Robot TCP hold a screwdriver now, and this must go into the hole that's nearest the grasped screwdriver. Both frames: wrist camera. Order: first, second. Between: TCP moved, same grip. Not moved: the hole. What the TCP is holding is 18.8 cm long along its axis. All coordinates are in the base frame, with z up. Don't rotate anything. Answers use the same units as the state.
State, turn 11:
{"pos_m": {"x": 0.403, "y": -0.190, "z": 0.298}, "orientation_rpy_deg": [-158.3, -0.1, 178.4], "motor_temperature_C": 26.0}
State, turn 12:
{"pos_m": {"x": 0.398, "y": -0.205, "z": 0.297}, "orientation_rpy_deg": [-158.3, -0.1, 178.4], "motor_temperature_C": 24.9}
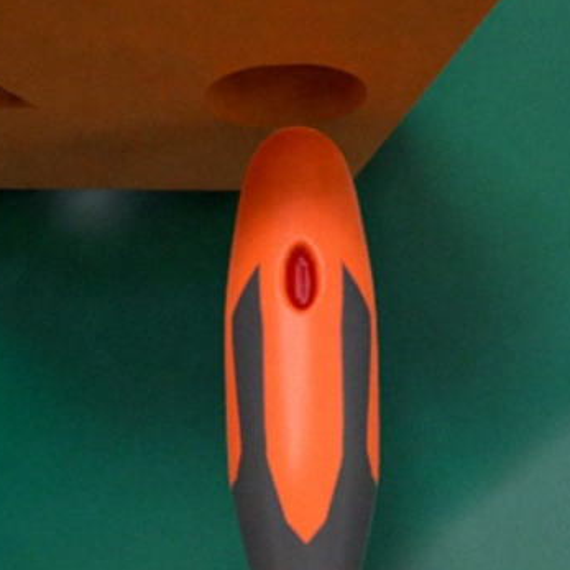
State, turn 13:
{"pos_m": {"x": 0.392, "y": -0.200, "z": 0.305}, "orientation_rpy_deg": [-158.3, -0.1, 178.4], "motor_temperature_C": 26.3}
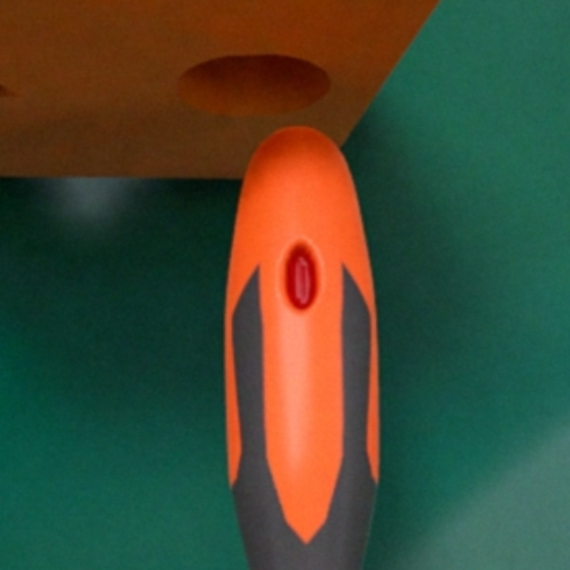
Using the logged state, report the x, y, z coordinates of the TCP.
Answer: {"x": 0.392, "y": -0.200, "z": 0.305}

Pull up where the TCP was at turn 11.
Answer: {"x": 0.403, "y": -0.190, "z": 0.298}
